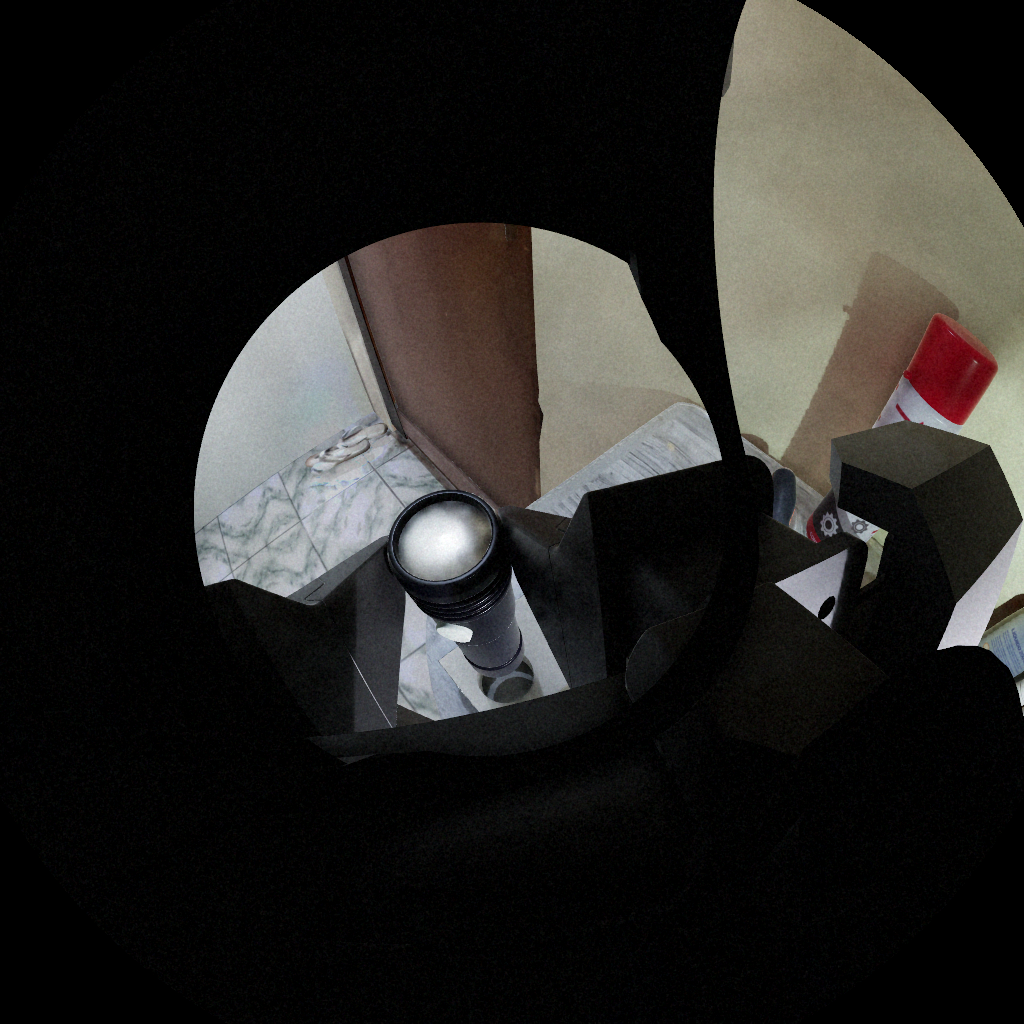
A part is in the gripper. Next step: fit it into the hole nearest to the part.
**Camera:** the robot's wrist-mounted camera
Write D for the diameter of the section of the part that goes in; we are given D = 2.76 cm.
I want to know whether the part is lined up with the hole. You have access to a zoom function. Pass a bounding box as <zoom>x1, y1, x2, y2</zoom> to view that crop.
<zoom>400, 530, 610, 740</zoom>
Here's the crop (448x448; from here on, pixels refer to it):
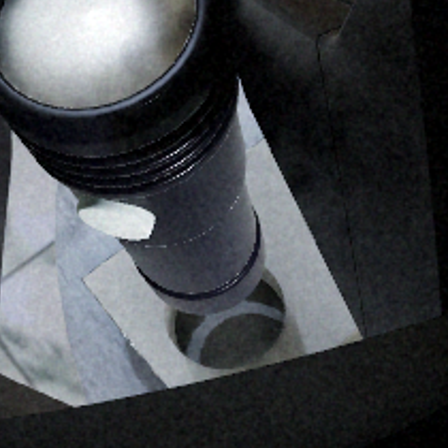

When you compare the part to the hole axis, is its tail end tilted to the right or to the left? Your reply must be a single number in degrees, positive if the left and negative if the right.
1

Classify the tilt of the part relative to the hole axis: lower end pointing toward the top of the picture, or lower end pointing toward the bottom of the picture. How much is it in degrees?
0°

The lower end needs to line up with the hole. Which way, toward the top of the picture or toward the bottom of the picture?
Down

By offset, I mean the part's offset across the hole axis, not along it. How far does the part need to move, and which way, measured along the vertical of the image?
8.1 mm toward the bottom

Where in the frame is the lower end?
(204, 256)

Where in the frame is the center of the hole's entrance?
(224, 310)

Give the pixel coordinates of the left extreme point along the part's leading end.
(143, 256)

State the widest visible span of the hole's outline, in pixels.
122

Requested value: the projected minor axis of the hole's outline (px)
115

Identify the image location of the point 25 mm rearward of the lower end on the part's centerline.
(187, 222)

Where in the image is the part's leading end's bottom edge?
(203, 315)

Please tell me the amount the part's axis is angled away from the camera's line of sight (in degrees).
18

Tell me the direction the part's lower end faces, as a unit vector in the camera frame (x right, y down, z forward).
[0.09, 0.58, 0.81]

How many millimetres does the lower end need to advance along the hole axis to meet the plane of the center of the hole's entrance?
Hard to tell from nearly end-on: probably 8 to 30 mm. A look from the side would settle it.

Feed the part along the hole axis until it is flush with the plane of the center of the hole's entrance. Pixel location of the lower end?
(214, 278)

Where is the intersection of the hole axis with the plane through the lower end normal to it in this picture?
(215, 290)
